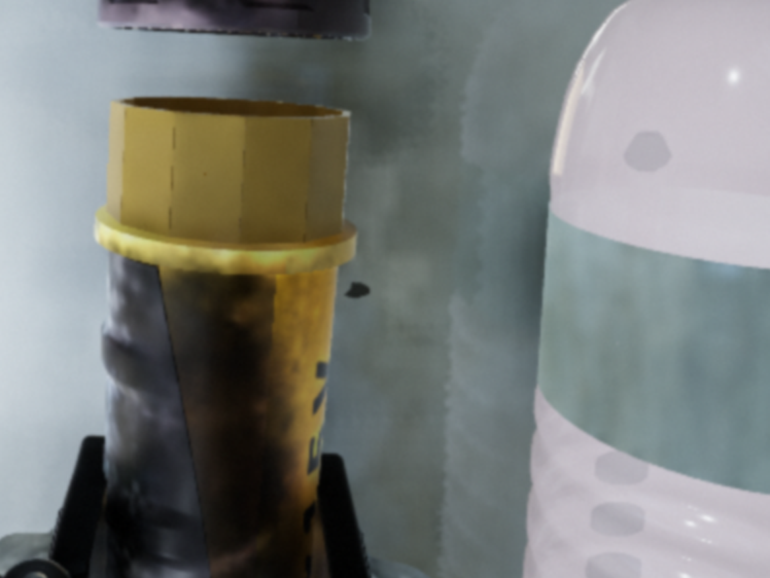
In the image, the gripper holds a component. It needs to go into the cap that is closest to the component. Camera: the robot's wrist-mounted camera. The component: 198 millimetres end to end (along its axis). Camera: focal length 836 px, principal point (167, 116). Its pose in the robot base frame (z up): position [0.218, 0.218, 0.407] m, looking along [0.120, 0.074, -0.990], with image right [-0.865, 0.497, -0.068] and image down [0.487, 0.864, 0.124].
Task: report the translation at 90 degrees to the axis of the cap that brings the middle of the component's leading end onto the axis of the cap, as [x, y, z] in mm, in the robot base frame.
[0.6, -0.3, -2.2]
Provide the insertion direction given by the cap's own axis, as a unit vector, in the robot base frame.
[-0.54, -0.84, -0.04]
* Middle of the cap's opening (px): (231, 33)
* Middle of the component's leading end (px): (231, 105)
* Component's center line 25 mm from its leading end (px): (224, 234)
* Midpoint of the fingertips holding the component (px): (210, 478)
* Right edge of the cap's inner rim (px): (356, 39)
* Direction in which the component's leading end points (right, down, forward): [0.05, -0.99, -0.09]
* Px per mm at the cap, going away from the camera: 0.1
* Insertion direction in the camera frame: [0.05, -0.99, -0.09]
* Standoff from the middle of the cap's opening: 13.8 mm
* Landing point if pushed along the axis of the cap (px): (235, 33)
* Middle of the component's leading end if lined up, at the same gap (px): (227, 104)
